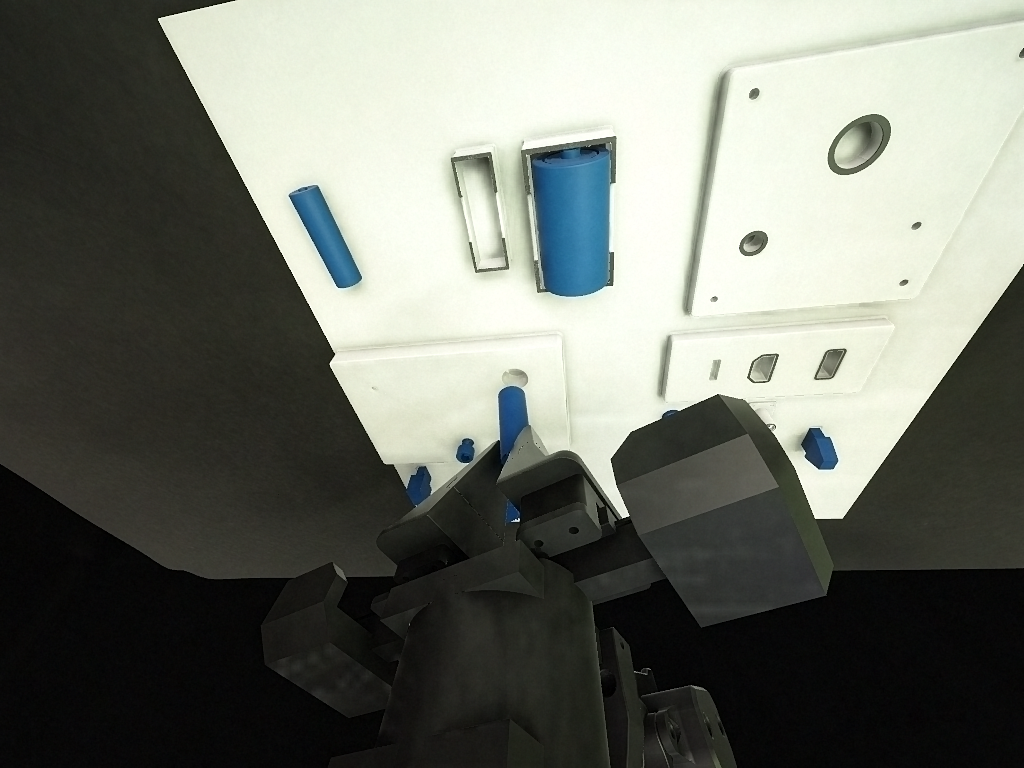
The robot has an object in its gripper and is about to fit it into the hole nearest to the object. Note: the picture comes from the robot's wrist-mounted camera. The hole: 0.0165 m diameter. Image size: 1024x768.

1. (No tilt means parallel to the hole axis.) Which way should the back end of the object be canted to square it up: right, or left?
It should be canted left.
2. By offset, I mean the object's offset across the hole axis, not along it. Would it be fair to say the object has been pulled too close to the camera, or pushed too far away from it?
pulled
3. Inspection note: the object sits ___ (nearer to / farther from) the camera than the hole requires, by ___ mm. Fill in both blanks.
Nearer to, 5 mm
